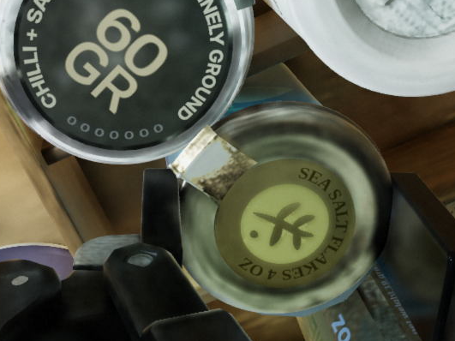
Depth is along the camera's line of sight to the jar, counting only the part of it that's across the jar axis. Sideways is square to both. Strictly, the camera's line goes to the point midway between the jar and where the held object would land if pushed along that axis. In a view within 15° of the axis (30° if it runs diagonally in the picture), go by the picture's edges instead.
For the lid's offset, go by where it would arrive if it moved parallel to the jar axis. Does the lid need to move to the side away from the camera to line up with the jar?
Yes
